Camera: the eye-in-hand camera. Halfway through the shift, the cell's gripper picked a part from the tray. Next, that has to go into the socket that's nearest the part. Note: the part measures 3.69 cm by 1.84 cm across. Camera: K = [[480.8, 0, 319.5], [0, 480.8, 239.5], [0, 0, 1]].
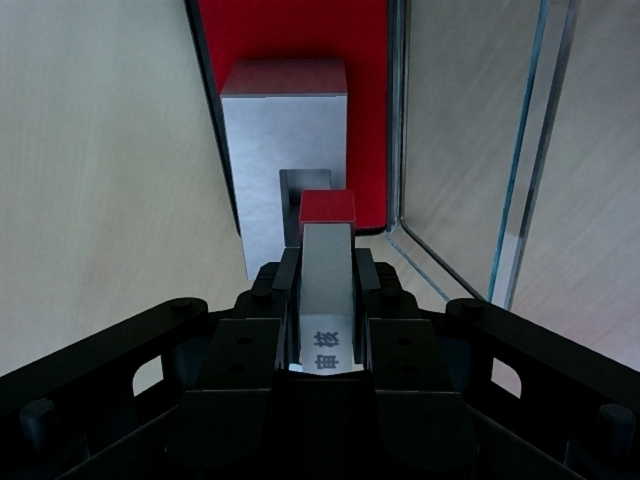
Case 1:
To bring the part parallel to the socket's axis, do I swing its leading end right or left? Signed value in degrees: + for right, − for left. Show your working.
Leading end at x=327, y=232
50 mm back along its center line: x=327, y=325
If it were straight, that would be at x=329, y=333
The difference has a component of 2.3 px left
At about 3.39 px/mm, that's 2.3 / 3.39 = 0.7 mm
Its tail end leans asin(0.7 / 50) = 1° that way, so its leading end points right
Final answer: -1
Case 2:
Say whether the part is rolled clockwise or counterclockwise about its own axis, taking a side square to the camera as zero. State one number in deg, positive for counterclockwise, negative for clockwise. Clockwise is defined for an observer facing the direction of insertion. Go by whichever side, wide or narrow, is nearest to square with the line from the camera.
1
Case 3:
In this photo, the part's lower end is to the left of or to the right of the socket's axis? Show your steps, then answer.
Leading end at x=327, y=232, socket at x=306, y=210
Gap along the axis ≈ 14.2 mm
Pushed straight in, it lands at x=327, y=211
Its miss has a component of 21.3 px right
Scale that way ≈ 2.48 px/mm
Offset = 21.3 / 2.48 = 8.6 mm
Final answer: Right
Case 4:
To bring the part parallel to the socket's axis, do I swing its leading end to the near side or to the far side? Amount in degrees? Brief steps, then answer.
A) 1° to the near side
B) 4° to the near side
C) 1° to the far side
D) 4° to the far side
Leading end at x=327, y=232
50 mm back along its center line: x=327, y=325
If it were straight, that would be at x=329, y=333
The difference has a component of 7.9 px to the near side
At about 2.3 px/mm, that's 7.9 / 2.3 = 3.4 mm
Its tail end leans asin(3.4 / 50) = 4° that way, so its leading end points to the far side
Final answer: B
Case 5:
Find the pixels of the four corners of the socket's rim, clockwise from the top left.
x=278, y=169, x=330, y=168, x=330, y=247, x=285, y=247
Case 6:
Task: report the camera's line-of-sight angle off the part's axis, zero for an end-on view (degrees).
33°
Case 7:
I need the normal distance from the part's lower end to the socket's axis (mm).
8.6 mm
